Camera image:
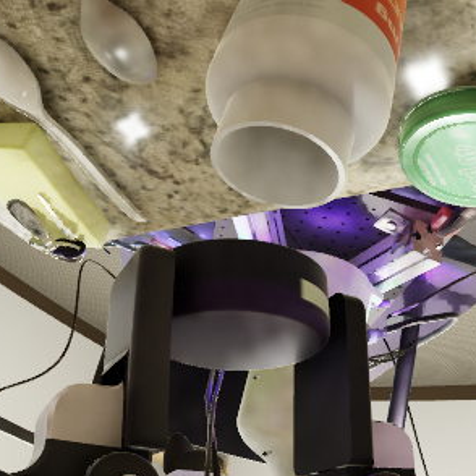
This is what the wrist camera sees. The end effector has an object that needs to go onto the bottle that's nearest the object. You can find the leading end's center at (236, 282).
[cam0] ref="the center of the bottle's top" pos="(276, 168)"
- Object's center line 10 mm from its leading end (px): (235, 325)
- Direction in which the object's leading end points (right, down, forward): [-0.04, -0.84, 0.55]
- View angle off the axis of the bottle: 54.0°
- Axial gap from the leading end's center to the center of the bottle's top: 3.1 cm
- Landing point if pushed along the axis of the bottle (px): (268, 170)
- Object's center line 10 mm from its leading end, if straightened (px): (224, 323)

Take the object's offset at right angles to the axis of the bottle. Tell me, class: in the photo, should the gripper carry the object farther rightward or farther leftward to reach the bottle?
It should carry it farther rightward.

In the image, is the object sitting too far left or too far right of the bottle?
Left

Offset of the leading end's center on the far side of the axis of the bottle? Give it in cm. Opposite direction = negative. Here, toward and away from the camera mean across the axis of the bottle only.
0.2

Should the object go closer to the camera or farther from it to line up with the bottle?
Closer

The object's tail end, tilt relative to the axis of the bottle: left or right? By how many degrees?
Right, 13.0°

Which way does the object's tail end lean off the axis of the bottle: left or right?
Right
